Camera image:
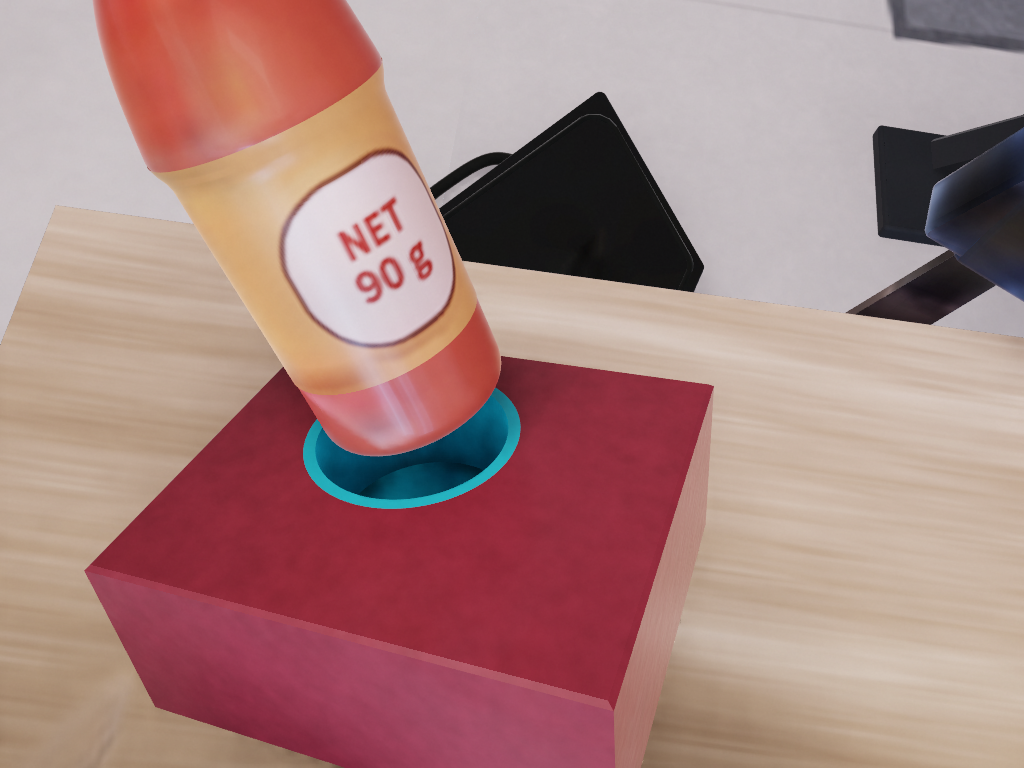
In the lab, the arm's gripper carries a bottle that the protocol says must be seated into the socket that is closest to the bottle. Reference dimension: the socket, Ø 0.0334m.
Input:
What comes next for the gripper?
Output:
Swing the bottle's back end 15 deg right and 4 deg to the near side, pivoting on its leading end. Shift the bottle 2.3 mm left and 1.4 mm to the near side. Then push it straight in.
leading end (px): [420, 402]
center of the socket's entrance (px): [412, 433]
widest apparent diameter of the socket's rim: 195 px
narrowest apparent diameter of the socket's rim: 118 px
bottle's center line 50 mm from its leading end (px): [277, 131]
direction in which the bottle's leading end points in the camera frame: [0.35, 0.77, 0.53]
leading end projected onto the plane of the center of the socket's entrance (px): [424, 426]
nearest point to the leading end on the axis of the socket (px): [407, 409]
